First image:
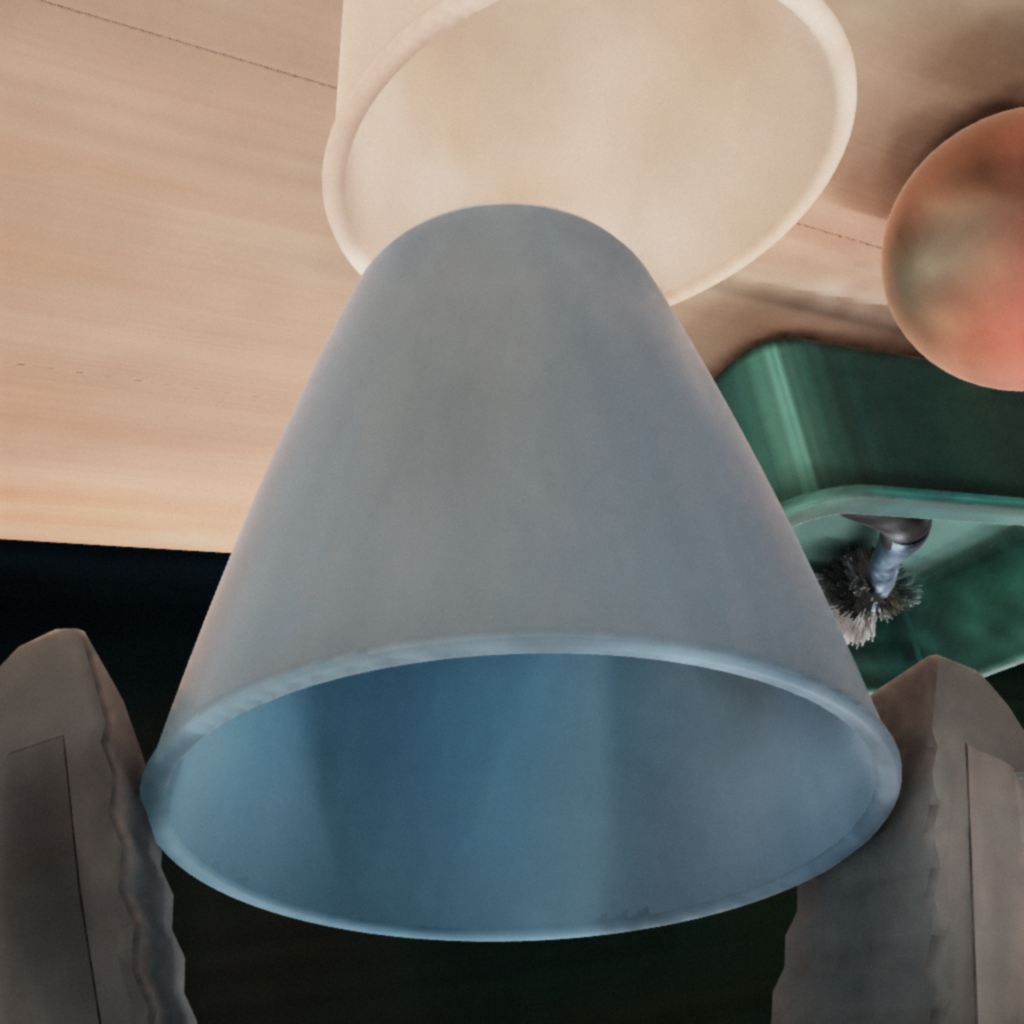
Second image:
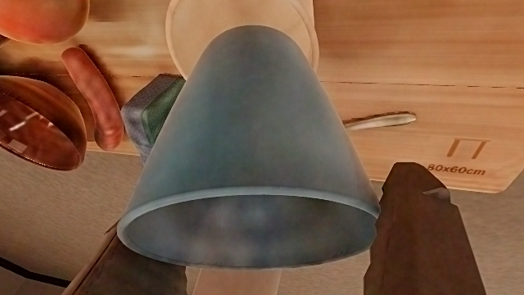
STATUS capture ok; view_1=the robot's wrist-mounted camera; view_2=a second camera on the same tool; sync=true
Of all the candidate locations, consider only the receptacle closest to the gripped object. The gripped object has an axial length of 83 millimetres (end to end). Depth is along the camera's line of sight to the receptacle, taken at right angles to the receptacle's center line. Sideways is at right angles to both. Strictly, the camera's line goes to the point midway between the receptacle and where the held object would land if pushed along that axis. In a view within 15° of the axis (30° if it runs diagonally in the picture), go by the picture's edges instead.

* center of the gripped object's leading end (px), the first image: [504, 325]
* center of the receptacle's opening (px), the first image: [589, 186]
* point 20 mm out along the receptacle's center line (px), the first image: [611, 283]
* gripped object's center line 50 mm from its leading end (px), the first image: [513, 588]
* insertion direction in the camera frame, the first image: [-0.15, -0.91, 0.40]
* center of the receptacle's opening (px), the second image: [239, 56]
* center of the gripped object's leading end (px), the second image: [253, 68]
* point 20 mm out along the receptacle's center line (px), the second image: [229, 76]
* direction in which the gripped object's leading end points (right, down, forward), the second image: [-0.02, -0.83, 0.55]
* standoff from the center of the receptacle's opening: 25.6 mm
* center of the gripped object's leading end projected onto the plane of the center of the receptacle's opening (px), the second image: [265, 41]
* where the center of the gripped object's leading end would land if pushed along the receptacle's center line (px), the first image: [482, 198]
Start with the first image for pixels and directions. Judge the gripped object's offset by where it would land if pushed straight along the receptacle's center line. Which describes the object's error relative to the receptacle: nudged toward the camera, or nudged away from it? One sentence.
It's nudged toward the camera.
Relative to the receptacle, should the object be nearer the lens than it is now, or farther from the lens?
Farther
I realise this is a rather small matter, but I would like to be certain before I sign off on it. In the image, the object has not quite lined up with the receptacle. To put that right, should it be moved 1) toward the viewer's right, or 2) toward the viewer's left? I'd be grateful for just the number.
1
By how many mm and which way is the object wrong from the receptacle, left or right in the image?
18.0 mm left
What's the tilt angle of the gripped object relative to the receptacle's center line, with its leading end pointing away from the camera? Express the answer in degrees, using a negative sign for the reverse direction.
15
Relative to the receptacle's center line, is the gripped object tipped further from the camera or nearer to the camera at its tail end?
nearer
